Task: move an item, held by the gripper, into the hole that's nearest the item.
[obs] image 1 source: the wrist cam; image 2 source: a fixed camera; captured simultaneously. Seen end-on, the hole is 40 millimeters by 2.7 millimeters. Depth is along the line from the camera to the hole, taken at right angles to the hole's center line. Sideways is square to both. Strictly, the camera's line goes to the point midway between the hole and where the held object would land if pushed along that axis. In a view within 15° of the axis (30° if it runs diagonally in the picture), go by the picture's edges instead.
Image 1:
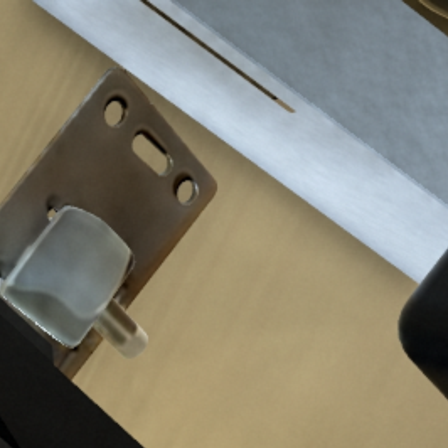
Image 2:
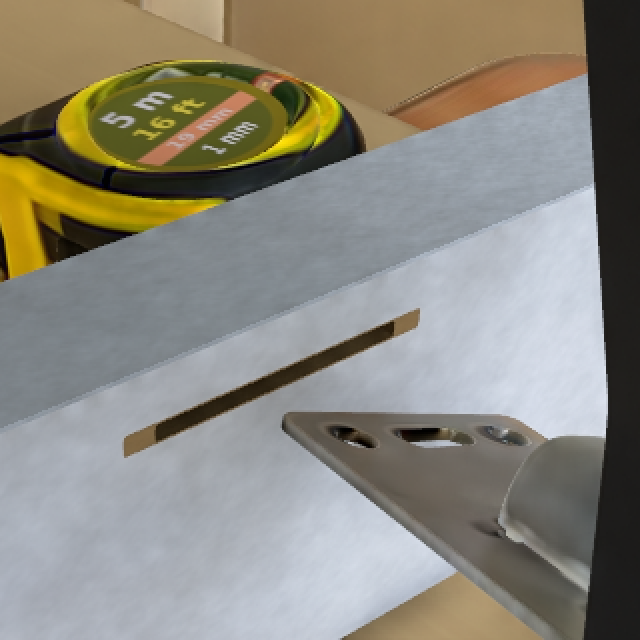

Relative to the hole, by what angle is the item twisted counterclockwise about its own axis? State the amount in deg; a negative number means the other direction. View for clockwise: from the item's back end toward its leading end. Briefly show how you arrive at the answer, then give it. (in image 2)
Across its leading end, its midline runs from (392, 423) to (396, 410)
Matched to the hole, that would run from (394, 422) to (394, 411)
So it's rolled about 21° clockwise
So: -21

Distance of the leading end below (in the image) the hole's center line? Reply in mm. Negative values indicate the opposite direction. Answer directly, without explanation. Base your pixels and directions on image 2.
-4.9

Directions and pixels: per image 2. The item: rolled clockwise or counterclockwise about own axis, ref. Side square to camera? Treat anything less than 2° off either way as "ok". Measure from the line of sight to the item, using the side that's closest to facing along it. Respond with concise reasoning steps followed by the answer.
Across its leading end, its midline runs from (392, 423) to (396, 410)
Square to the camera, that would run from (390, 422) to (398, 411)
So it's rolled about 25° counterclockwise
So: Counterclockwise

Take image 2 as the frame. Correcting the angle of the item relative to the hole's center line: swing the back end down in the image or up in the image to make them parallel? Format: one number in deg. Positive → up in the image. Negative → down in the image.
-1

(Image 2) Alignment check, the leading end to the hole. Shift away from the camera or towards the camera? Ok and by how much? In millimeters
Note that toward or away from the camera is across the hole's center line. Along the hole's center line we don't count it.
Towards, 0.2 mm

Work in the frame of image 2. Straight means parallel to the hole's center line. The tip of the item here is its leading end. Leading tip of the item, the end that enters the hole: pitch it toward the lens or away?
Toward the lens
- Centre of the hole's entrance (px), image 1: (201, 43)
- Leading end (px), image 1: (170, 124)
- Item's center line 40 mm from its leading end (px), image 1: (52, 276)
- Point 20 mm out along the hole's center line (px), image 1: (145, 124)
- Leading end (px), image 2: (394, 416)
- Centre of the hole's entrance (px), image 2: (280, 378)
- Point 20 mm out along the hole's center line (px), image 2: (382, 457)
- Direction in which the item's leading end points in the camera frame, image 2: [-0.57, -0.37, 0.73]
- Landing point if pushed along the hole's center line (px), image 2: (304, 349)
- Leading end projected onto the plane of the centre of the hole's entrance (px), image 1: (220, 52)
